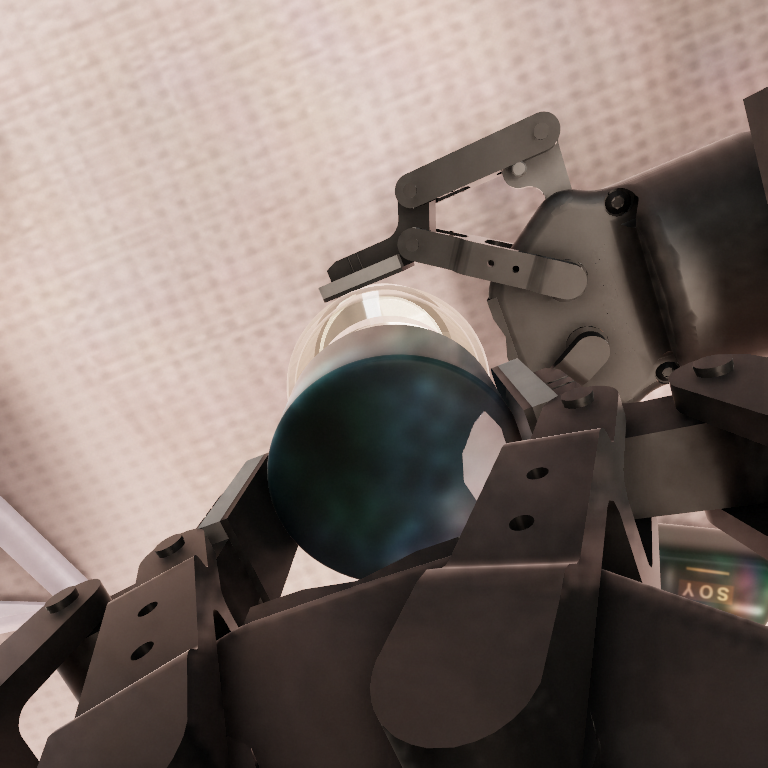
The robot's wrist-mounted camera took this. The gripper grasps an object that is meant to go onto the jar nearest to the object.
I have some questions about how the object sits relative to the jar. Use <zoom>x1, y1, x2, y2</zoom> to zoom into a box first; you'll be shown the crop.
<zoom>220, 260, 570, 610</zoom>
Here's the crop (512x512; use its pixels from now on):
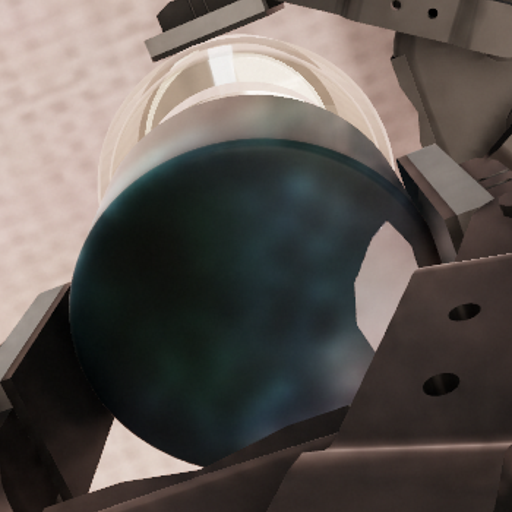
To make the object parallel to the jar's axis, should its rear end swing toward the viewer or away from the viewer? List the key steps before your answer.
Leading end at (254, 246)
20 mm back along its center line: (258, 298)
If it were straight, that would be at (259, 281)
The difference has a component of 16.9 px away from the viewer
At about 5.75 px/mm, that's 16.9 / 5.75 = 2.9 mm
Its rear end leans asin(2.9 / 20) = 8° that way, so its leading end points toward the viewer
=> Toward
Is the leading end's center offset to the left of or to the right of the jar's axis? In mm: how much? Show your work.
Leading end at (254, 246), jar at (251, 223)
Gap along the axis ≈ 14.6 mm
Pushed straight on, it lands at (251, 226)
Its miss has a component of 1.0 px to the left
Scale that way ≈ 4.77 px/mm
Offset = 1.0 / 4.77 = 0.2 mm
=> Left, 0.2 mm
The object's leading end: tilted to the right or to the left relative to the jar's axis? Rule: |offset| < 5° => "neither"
neither
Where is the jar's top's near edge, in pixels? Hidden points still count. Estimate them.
(233, 90)
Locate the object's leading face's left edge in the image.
(100, 266)
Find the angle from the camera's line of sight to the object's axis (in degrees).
25°
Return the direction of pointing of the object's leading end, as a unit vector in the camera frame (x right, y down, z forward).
[-0.01, -0.35, 0.94]
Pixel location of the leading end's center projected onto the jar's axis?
(254, 242)
